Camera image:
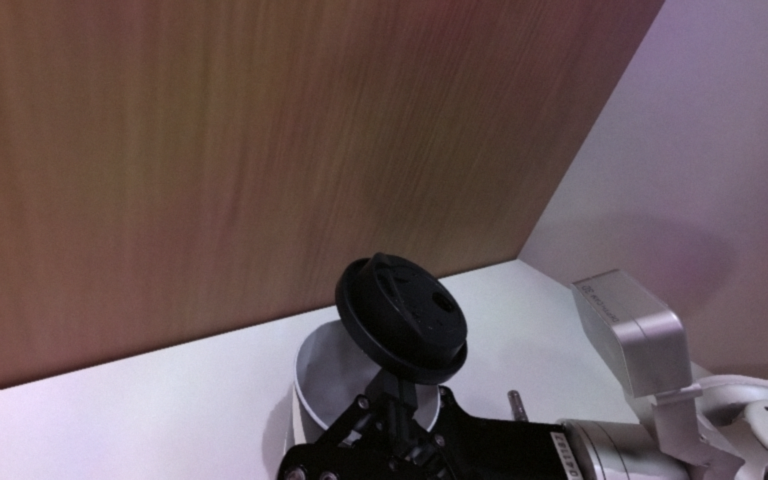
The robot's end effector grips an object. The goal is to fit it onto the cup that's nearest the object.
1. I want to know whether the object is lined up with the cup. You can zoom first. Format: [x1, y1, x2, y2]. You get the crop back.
[290, 190, 580, 480]
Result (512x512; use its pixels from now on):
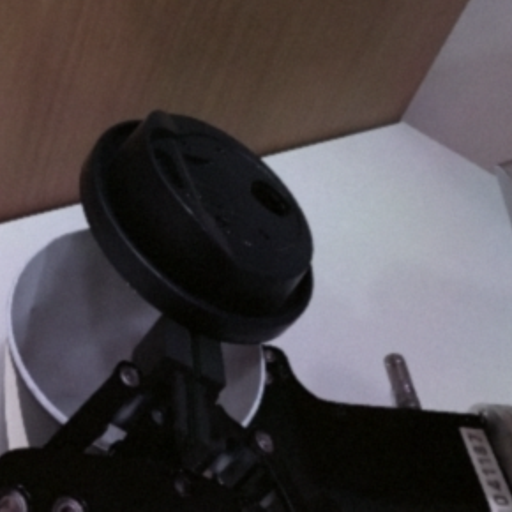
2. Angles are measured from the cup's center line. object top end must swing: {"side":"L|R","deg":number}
{"side":"L","deg":12}
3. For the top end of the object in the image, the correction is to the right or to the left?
left
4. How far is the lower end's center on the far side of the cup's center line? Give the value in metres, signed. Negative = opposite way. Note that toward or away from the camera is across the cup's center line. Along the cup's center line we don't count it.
0.0233
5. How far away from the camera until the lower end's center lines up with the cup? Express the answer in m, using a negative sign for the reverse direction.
-0.0233
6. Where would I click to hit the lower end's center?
(194, 223)
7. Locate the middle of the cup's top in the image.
(141, 317)
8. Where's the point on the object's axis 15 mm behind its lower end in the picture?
(217, 194)
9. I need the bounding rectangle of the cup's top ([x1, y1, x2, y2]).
[7, 226, 265, 458]
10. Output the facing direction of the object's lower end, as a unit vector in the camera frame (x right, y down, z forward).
[-0.51, 0.76, 0.40]
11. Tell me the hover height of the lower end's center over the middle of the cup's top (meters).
0.0265
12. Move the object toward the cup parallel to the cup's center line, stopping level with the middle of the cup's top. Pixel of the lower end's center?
(168, 278)
